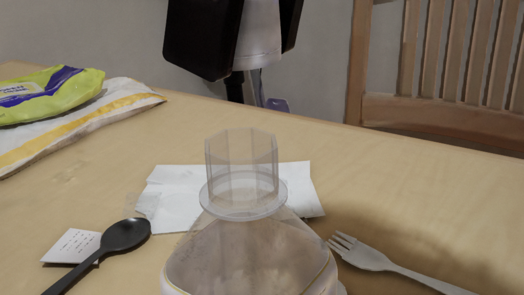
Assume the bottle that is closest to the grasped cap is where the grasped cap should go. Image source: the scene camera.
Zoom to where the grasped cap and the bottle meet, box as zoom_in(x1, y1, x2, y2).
zoom_in(150, 0, 350, 200)
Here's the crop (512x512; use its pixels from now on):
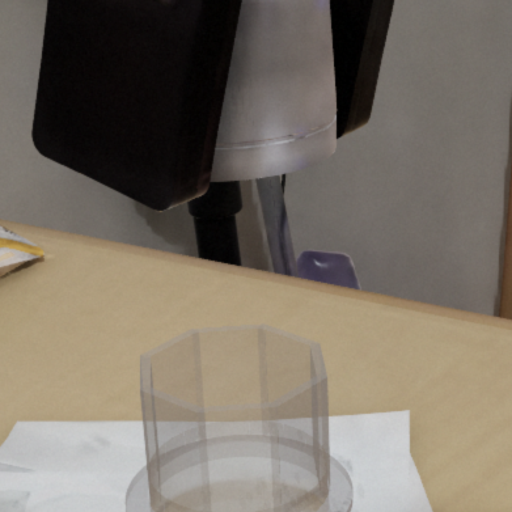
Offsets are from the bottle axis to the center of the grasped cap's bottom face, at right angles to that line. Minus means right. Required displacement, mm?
-0.9 mm
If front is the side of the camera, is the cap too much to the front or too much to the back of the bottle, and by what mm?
Too much to the back, 2.9 mm.
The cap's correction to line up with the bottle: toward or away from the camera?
Toward
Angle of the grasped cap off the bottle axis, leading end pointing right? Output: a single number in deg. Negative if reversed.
-1
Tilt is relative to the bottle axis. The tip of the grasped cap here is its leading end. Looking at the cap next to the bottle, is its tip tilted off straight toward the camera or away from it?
Its tip is tilted off toward the camera.
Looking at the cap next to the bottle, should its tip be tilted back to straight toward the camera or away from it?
Its tip should be tilted back away from the camera.
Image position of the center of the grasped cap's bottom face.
[212, 148]
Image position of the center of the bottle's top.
[231, 365]
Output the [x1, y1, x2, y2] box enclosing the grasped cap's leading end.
[88, 118, 335, 182]
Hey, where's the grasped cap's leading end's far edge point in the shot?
[210, 118]
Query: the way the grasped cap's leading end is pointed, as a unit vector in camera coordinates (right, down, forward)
[0.02, 0.92, 0.39]
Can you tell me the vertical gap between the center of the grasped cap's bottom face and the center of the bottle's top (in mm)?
30.0 mm
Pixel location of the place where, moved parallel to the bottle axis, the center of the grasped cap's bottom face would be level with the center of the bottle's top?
[224, 356]
